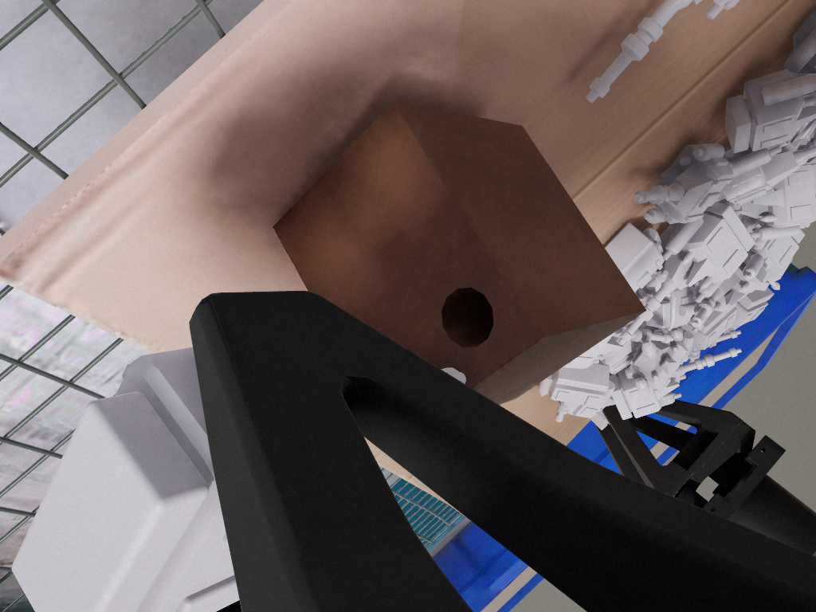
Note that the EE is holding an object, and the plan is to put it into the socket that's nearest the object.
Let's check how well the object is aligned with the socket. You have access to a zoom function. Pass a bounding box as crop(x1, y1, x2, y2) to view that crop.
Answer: crop(360, 260, 600, 500)
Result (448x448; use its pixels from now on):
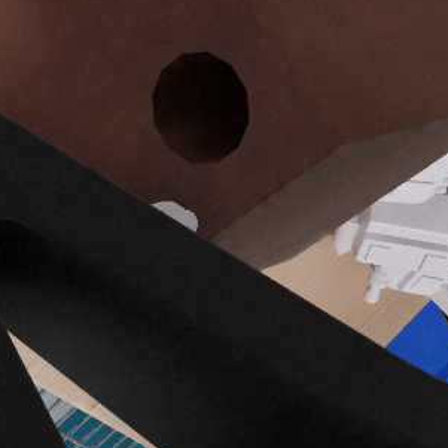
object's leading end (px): [186, 222]
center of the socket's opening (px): [199, 108]
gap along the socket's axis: 1.1 cm
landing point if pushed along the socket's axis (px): [250, 203]
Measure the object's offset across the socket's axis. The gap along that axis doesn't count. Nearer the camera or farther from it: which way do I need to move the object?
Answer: Farther from it.
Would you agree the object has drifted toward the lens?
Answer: Yes
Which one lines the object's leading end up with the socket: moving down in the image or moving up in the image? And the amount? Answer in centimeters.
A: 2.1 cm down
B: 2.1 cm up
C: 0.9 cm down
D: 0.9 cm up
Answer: D
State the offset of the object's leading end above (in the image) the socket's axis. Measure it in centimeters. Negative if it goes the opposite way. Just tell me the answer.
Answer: -0.9
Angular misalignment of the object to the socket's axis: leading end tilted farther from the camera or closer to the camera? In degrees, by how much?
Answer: closer, 1°
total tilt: 1°
